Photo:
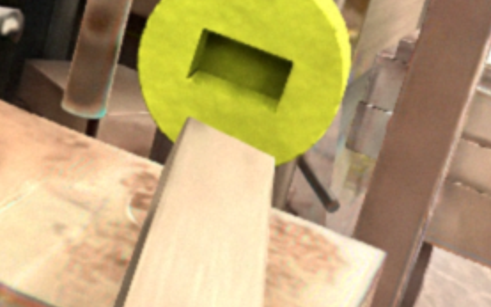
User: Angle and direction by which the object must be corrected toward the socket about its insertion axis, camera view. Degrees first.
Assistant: 7° counterclockwise
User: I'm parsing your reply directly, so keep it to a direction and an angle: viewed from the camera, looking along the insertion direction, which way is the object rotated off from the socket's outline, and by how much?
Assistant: clockwise 7°
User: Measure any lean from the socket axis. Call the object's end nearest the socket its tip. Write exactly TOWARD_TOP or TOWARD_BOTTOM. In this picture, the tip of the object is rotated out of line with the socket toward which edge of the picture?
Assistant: TOWARD_TOP
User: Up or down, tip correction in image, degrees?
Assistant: Down 4°
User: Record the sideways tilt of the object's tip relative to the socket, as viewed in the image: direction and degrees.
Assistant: Left, 6°
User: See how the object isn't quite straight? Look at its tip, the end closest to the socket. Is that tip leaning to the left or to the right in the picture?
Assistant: Left
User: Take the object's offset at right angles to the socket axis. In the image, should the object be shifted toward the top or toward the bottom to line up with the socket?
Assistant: Toward the top
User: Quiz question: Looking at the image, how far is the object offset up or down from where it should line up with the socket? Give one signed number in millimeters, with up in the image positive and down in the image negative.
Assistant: -18.4 mm
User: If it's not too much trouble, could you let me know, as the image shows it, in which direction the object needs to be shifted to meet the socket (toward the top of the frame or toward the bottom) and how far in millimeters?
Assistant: Toward the top of the frame, 18.4 mm
